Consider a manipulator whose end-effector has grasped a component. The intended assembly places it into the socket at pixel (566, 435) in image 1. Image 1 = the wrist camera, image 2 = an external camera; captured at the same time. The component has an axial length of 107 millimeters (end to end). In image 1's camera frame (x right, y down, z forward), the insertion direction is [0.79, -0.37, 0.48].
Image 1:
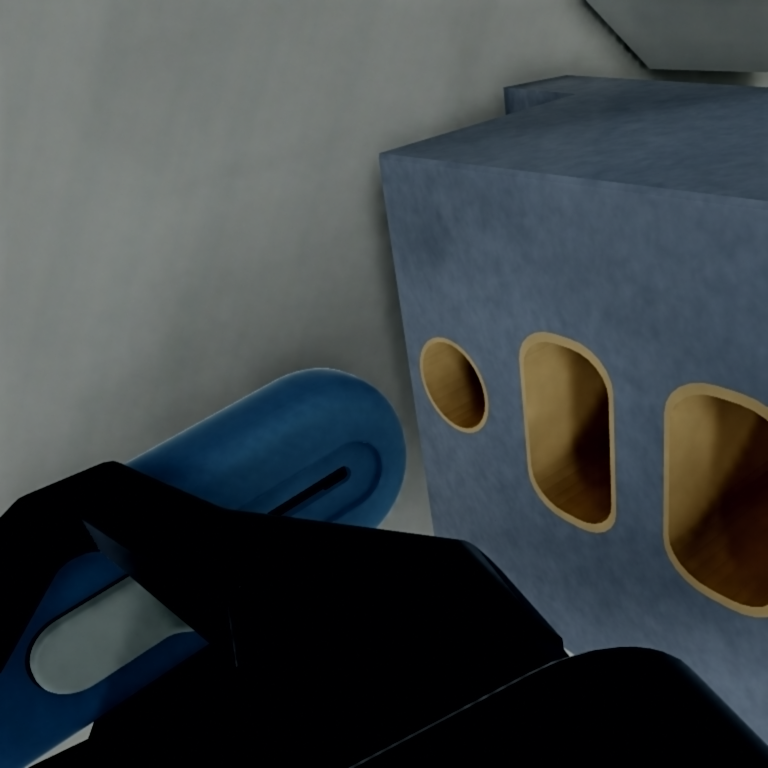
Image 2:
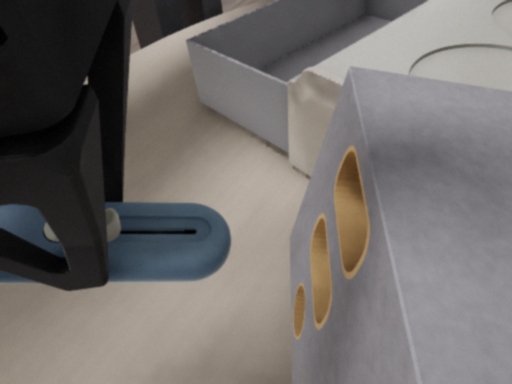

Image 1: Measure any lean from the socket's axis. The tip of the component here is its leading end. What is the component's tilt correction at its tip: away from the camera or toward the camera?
The tip needs 6° away from the camera.

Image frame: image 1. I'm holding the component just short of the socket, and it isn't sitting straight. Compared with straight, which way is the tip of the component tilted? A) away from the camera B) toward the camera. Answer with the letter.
B

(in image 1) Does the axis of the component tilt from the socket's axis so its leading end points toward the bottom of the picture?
no

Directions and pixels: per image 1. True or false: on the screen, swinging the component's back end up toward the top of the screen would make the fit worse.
False

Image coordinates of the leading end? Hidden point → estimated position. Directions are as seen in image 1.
[392, 419]

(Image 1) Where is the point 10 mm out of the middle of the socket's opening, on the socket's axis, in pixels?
[527, 458]

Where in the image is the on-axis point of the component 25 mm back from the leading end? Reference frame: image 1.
[263, 497]

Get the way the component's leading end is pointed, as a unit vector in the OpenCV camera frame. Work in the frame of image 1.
[0.79, -0.46, 0.40]

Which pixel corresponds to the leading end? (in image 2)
[231, 240]

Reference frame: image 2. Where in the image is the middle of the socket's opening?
[319, 268]

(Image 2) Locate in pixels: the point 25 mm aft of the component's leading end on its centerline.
[162, 240]

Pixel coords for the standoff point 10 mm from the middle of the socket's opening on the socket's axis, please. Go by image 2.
[290, 264]

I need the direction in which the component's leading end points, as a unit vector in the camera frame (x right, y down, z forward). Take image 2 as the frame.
[0.99, 0.02, 0.13]

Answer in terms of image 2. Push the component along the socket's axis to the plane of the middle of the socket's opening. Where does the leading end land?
[310, 250]

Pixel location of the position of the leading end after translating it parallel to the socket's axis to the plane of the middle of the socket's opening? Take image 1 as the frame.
[523, 353]

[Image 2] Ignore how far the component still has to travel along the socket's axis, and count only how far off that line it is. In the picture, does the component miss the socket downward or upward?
It misses upward in the picture.

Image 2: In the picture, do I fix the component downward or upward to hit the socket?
Fix it downward in the picture.
